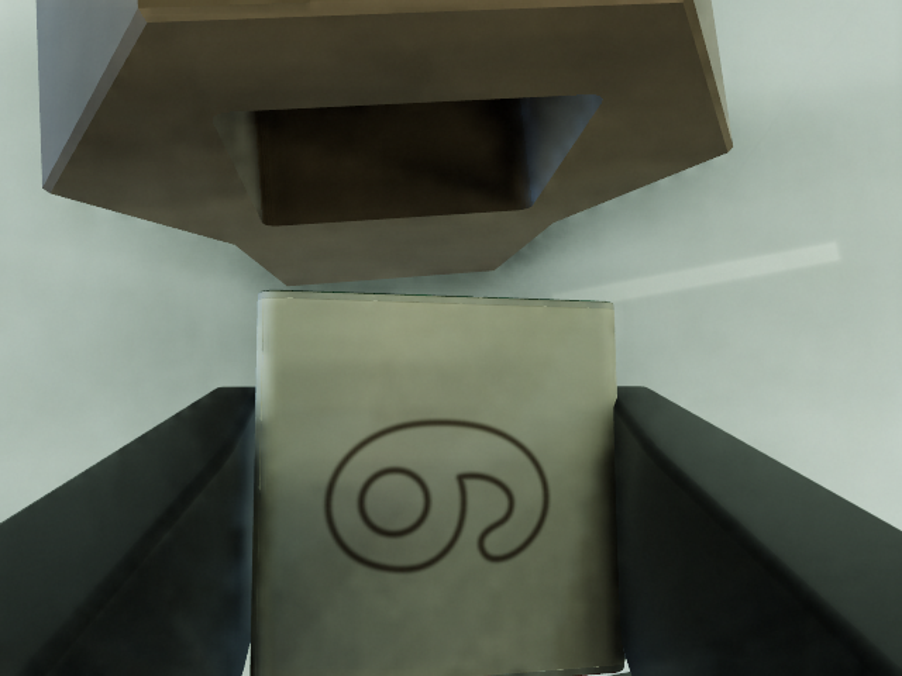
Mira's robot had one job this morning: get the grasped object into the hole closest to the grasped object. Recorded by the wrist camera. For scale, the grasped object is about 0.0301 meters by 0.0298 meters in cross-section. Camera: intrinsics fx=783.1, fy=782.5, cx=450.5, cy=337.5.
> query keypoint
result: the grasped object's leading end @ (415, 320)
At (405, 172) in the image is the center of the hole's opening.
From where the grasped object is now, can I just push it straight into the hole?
No. Swing the grasped object's rear end 5 degrees right, pivoting on its leading end. Turn it 7 degrees counterclockwise, as seen from its rear end. Then guide it straight in.
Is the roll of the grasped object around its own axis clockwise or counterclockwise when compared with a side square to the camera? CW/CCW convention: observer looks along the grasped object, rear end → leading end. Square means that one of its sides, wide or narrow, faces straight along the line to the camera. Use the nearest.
Clockwise
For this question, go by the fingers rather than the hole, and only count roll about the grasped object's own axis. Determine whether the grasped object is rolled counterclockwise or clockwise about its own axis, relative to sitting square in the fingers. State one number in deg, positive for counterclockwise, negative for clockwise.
-10
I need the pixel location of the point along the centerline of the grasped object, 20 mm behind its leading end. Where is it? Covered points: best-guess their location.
(415, 527)
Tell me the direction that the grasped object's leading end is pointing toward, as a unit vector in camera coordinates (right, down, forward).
[-0.01, -0.99, 0.12]
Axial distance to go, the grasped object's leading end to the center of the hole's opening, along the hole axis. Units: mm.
15.3 mm
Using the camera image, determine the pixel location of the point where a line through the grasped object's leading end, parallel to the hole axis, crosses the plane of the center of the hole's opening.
(401, 172)
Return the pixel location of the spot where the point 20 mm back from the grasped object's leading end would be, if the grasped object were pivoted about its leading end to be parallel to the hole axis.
(434, 526)
